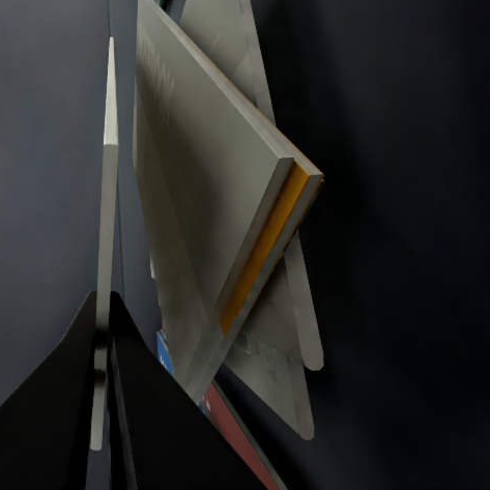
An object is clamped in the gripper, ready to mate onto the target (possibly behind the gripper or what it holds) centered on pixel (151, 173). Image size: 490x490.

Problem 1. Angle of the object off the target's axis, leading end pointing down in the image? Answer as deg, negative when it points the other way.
+5

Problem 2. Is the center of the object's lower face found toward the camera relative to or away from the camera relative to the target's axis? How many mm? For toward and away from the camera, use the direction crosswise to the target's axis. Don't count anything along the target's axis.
Can't tell exactly from this view: probably between 12.0 mm toward and 5.0 mm away. I'd look again from closer, or from another side.

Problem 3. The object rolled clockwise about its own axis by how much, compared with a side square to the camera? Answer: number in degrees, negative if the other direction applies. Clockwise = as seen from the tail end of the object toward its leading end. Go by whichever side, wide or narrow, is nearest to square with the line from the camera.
+32

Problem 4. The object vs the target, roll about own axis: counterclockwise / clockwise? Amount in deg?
Counterclockwise, 9 degrees

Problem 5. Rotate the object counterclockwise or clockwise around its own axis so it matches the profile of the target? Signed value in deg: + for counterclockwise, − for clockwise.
-9
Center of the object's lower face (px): [109, 187]
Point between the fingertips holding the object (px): [103, 304]
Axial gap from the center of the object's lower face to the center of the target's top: 26.1 mm
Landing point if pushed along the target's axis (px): [154, 184]
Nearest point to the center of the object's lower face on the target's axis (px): [108, 175]
